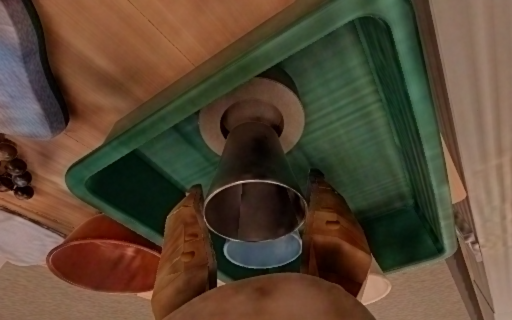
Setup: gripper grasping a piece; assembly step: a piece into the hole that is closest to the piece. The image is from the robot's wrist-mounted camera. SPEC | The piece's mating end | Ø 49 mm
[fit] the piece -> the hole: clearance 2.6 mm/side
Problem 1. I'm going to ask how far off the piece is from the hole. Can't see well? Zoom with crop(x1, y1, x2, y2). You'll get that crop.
crop(180, 80, 370, 270)
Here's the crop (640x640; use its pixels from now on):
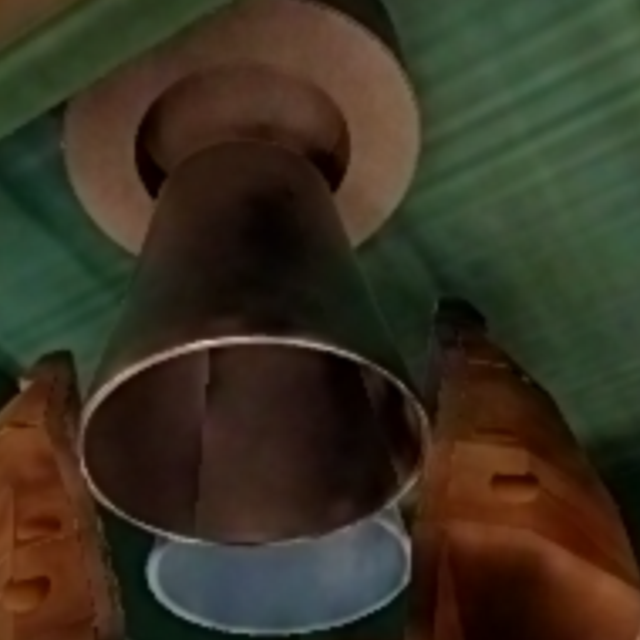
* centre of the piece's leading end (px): (244, 205)
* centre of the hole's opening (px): (243, 156)
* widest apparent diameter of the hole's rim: 216 px
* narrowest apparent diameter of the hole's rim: 174 px
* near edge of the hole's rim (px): (238, 61)
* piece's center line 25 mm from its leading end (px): (246, 273)
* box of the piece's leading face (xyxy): [158, 136, 329, 266]
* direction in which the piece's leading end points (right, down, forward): [-0.03, -0.69, 0.72]
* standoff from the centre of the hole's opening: 4.6 mm
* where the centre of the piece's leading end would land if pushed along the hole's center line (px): (243, 194)
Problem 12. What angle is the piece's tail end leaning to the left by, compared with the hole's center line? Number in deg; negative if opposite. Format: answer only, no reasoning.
1
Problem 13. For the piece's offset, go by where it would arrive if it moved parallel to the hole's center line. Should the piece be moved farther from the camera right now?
No
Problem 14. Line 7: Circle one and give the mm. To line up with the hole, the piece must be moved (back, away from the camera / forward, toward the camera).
Forward, toward the camera, 12.4 mm
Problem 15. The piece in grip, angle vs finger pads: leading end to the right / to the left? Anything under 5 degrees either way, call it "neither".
neither
